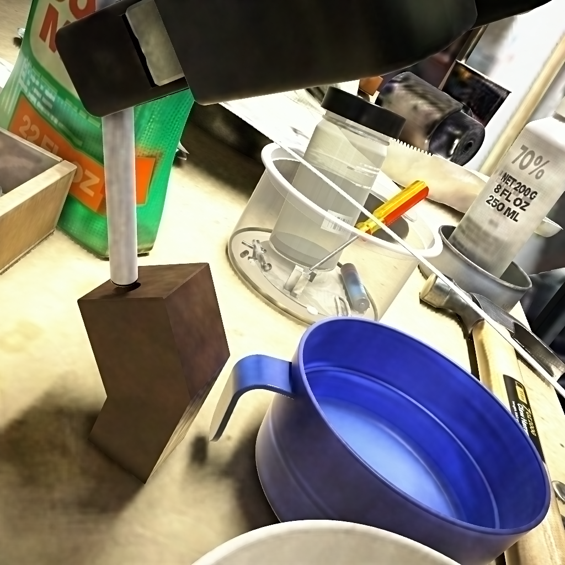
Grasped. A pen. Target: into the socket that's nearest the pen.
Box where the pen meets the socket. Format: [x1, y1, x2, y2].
[40, 210, 170, 340]
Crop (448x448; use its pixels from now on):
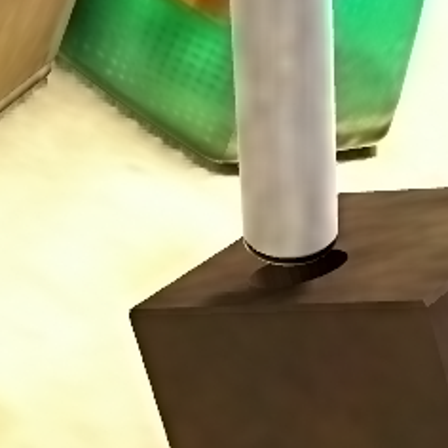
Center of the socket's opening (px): (298,268)
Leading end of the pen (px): (290,243)
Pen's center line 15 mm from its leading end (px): (285,93)
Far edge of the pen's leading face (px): (286,219)
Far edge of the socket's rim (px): (294,254)
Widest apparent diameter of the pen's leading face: 95 px
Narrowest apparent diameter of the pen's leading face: 50 px
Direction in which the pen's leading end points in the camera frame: [-0.10, 0.84, 0.53]
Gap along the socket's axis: 4 mm
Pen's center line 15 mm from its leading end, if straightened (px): (244,81)
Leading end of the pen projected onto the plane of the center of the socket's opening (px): (302,283)
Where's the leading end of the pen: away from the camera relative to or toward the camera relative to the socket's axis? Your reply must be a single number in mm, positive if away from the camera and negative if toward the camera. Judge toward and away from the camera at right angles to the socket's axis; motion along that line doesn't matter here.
-5
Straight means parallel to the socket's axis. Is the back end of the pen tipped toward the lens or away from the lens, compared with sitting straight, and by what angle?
Toward the lens, 17°
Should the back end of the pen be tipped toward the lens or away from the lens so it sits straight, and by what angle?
Away from the lens, 17°
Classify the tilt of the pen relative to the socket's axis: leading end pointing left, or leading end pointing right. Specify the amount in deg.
Left, 11°
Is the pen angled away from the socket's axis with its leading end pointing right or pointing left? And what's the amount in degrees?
Left, 11°
